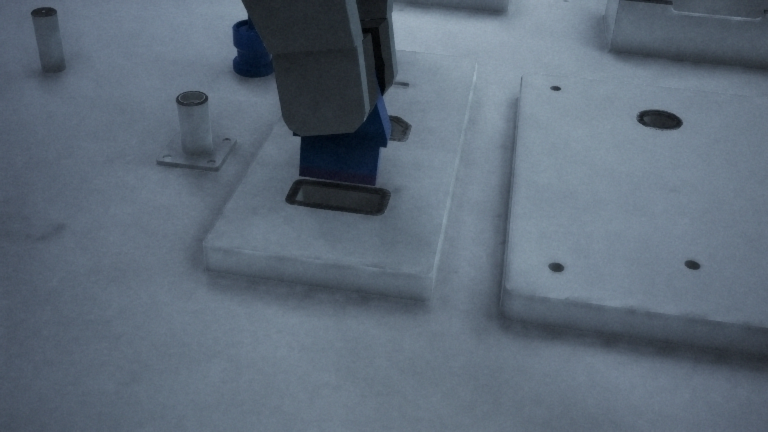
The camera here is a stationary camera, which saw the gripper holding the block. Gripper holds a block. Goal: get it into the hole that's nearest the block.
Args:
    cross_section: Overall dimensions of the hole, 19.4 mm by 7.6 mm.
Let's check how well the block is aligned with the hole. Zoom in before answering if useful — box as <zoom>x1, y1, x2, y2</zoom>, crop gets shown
<zoom>250, 80, 420, 250</zoom>
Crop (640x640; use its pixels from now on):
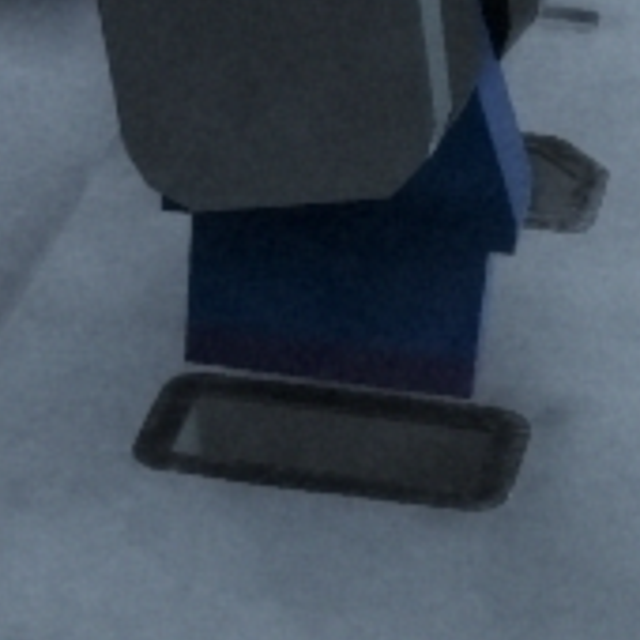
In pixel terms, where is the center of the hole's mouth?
(332, 439)
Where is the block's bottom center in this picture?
(335, 362)
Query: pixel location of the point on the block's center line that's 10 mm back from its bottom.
(348, 211)
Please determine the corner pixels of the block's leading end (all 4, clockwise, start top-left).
(202, 325), (483, 361), (472, 400), (183, 363)
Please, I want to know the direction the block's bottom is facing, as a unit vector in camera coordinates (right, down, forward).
[-0.10, 0.90, 0.42]
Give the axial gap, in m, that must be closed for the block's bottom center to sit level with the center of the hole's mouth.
0.005 m
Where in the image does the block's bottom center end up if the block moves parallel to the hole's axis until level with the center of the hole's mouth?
(334, 426)
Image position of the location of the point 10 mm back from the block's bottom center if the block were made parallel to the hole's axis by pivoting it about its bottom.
(336, 221)
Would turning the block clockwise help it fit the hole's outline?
Yes.
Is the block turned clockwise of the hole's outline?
No.
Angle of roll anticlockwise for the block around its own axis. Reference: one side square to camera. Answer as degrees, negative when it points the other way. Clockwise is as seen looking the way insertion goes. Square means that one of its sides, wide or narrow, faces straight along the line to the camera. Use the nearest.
-6
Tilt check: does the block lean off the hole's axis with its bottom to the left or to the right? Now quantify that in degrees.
4 deg left
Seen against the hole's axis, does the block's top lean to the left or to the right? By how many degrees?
4 deg right
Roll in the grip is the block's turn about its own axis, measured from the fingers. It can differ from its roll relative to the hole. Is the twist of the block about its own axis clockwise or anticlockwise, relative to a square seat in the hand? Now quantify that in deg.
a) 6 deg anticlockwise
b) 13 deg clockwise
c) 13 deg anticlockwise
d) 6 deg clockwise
a
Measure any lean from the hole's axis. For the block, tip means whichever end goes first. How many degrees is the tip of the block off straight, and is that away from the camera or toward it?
9°, toward the camera
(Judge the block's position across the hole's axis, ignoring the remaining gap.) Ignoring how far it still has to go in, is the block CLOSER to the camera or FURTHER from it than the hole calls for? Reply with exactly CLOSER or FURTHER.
FURTHER
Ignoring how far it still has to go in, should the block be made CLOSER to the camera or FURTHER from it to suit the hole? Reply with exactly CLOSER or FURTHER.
CLOSER
